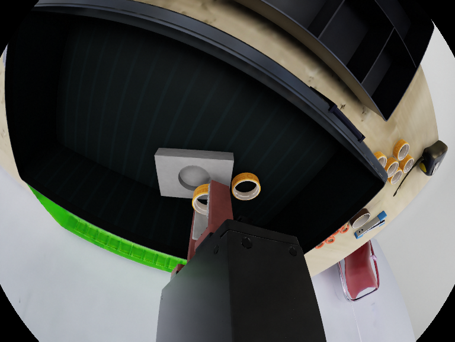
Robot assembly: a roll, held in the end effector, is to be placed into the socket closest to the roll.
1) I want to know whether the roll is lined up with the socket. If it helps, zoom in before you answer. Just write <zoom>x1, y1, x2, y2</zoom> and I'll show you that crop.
<zoom>160, 110, 270, 220</zoom>
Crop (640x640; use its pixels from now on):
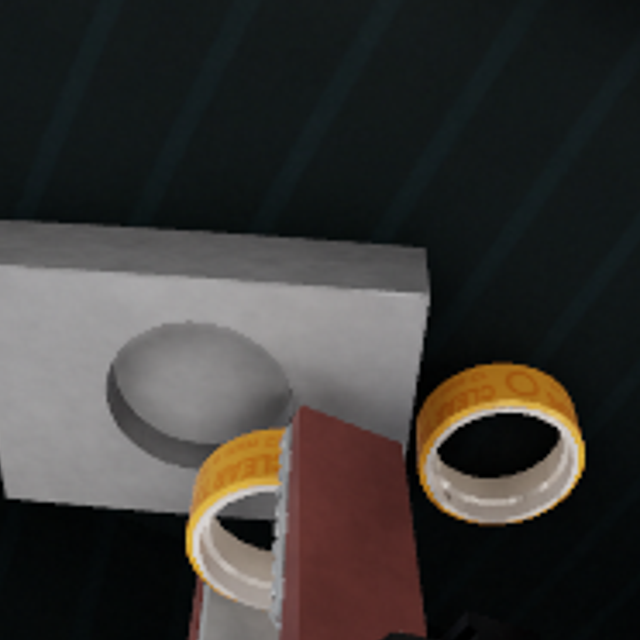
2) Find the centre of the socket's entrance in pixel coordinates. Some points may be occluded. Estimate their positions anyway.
[198, 400]
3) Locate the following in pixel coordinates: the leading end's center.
[288, 498]
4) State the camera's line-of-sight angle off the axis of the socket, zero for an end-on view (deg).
39 degrees
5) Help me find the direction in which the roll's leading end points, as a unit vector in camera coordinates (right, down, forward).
[-0.03, -0.58, 0.81]
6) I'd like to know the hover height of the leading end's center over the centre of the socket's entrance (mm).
16.0 mm
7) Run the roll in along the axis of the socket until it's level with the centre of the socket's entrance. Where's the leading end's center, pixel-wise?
[292, 440]
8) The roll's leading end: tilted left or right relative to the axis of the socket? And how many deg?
0 degrees
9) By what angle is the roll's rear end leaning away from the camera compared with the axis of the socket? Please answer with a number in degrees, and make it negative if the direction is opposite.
0
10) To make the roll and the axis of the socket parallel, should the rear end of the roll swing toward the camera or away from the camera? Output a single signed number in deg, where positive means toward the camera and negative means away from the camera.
0
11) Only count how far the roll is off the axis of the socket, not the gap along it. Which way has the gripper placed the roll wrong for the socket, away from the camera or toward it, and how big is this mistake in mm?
Away from the camera, 6.9 mm.
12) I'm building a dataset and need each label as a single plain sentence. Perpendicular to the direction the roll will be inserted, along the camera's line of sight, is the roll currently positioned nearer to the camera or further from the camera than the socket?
It is positioned further from the camera.
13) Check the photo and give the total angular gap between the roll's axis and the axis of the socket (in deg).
0 degrees
